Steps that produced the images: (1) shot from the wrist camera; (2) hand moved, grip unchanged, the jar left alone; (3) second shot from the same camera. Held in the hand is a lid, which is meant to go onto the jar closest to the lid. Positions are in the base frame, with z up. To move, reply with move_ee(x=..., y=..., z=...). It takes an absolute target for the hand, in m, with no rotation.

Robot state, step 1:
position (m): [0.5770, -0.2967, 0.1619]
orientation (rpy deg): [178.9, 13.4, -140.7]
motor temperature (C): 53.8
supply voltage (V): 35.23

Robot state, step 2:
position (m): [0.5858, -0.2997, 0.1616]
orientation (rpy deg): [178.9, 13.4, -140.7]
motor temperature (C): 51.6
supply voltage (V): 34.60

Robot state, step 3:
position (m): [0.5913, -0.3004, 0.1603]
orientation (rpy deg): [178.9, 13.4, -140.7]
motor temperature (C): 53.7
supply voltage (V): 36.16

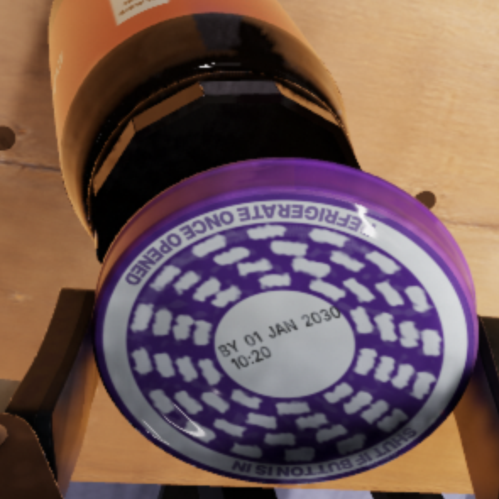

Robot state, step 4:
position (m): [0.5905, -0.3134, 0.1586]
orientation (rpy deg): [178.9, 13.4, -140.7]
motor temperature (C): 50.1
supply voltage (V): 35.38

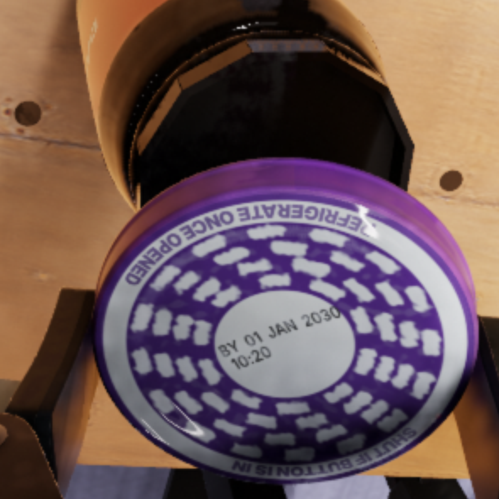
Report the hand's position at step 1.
[0.5770, -0.2967, 0.1619]
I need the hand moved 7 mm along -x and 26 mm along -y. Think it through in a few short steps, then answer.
Now at [0.5905, -0.3134, 0.1586]
Move by [-0.0070, -0.0260, 0.0000]
x: 0.5905 - 0.0070 = 0.5835
y: -0.3134 - 0.0260 = -0.3394
z: 0.1586 + 0.0000 = 0.1586
Answer: move_ee(x=0.5835, y=-0.3394, z=0.1586)
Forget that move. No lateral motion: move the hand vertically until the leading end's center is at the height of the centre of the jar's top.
move_ee(x=0.5905, y=-0.3134, z=0.1178)
